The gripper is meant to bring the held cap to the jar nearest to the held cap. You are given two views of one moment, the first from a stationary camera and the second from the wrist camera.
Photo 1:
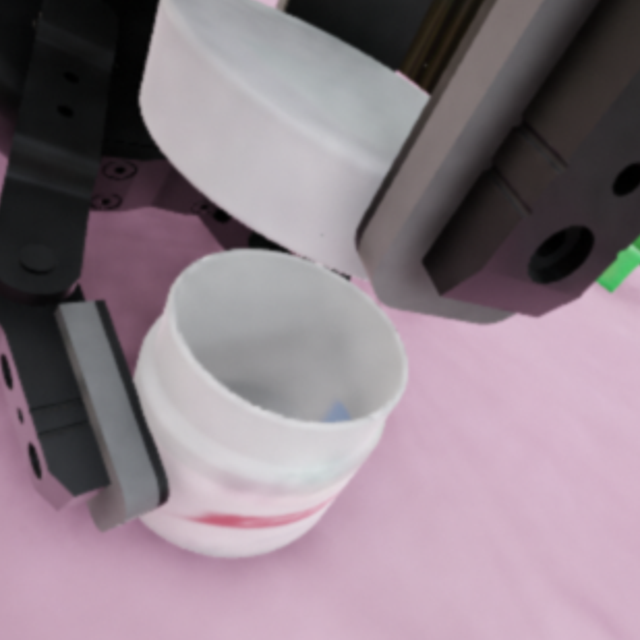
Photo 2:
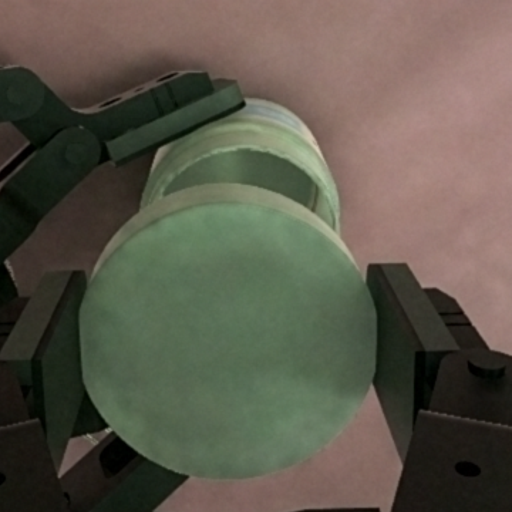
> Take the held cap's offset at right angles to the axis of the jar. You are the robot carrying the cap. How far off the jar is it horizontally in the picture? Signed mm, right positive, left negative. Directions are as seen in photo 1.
-5.2 mm

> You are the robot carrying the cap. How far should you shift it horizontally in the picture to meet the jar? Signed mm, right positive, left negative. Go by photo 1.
+5.2 mm

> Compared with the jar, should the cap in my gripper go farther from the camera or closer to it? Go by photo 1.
It should go closer to the camera.
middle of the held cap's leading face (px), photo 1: [342, 177]
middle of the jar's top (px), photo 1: [304, 325]
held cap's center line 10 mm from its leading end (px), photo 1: [370, 118]
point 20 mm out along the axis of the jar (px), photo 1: [346, 244]
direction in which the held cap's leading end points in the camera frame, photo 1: [-0.51, 0.69, 0.52]
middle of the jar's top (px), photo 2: [240, 239]
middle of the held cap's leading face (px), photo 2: [226, 315]
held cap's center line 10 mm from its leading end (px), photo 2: [225, 339]
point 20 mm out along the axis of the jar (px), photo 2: [242, 275]
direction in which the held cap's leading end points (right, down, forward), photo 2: [0.00, -0.21, 0.98]
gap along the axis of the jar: 29.4 mm
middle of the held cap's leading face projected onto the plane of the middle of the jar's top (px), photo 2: [225, 256]
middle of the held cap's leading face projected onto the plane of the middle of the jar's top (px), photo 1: [280, 310]

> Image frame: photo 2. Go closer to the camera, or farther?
Closer.
